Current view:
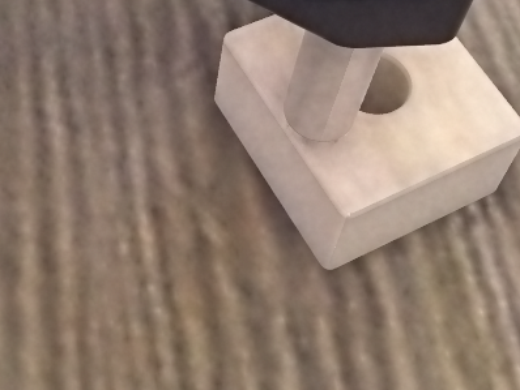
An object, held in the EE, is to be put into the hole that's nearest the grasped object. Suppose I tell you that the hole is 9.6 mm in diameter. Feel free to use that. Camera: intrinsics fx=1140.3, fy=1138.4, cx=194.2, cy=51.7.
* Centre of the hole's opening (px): (373, 80)
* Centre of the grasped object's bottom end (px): (318, 112)
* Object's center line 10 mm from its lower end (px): (334, 66)
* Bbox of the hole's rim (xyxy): [335, 49, 411, 111]
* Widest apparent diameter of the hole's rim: 77 px
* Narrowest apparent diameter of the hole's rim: 60 px
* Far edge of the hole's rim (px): (382, 51)
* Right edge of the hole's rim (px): (410, 91)
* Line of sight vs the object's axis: 33.7°
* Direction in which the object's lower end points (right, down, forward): [-0.09, 0.57, 0.82]
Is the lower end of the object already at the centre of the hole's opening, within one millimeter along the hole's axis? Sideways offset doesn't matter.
No
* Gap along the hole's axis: 3.2 mm
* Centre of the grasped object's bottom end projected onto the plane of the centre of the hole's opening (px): (314, 127)
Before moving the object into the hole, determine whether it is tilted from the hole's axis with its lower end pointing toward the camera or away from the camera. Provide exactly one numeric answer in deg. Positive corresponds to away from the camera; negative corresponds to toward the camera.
1.4
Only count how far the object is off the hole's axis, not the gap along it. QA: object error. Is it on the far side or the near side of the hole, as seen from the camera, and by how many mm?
Near side, 9.8 mm
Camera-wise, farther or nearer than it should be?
Nearer
